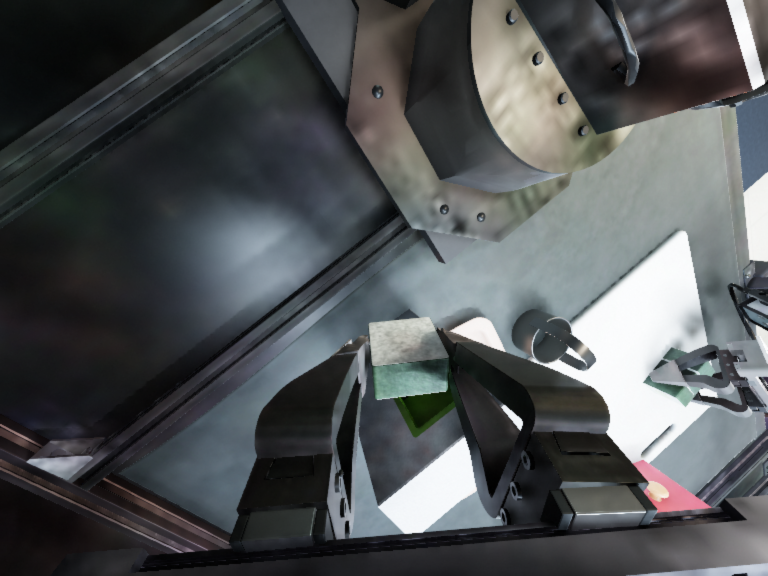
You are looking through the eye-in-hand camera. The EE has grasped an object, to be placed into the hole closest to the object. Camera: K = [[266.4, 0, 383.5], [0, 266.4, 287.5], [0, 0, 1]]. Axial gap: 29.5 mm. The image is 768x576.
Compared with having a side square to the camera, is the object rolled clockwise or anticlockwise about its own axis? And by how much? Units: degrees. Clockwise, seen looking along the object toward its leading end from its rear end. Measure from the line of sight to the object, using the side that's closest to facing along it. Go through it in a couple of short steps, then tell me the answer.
Across its leading end, its midline runs from [372, 373] to [437, 366]
Square to the camera, that would run from [372, 370] to [438, 369]
So it's rolled about 9° anticlockwise
So: 9 deg anticlockwise
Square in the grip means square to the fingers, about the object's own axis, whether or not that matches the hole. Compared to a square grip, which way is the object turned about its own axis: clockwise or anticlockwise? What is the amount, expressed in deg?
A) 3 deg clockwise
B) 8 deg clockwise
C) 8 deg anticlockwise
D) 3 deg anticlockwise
D
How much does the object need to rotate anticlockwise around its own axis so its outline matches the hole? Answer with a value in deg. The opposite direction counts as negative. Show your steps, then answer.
Across its leading end, its midline runs from [372, 373] to [437, 366]
Matched to the hole, that would run from [373, 379] to [434, 361]
So it's rolled about 14° clockwise
So: 14
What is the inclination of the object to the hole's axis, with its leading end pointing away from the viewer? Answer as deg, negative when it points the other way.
9
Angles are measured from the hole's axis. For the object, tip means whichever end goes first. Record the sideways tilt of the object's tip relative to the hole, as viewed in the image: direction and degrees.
Left, 25°
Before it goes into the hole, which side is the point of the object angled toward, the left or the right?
It's angled toward the left.
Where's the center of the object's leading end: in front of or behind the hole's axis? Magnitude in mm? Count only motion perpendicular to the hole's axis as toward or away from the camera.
10.4 mm in front
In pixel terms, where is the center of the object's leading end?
[405, 370]
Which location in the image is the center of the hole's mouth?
[428, 388]
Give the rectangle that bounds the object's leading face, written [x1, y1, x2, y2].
[370, 345, 448, 401]
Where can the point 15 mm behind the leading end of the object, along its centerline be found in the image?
[404, 347]
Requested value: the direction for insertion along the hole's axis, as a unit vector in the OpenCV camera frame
[0.50, 0.79, 0.35]
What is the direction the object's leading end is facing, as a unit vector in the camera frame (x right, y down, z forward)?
[0.06, 0.91, 0.41]
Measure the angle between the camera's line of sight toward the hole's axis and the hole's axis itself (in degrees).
47
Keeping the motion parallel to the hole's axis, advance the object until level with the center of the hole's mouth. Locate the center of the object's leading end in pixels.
[428, 404]
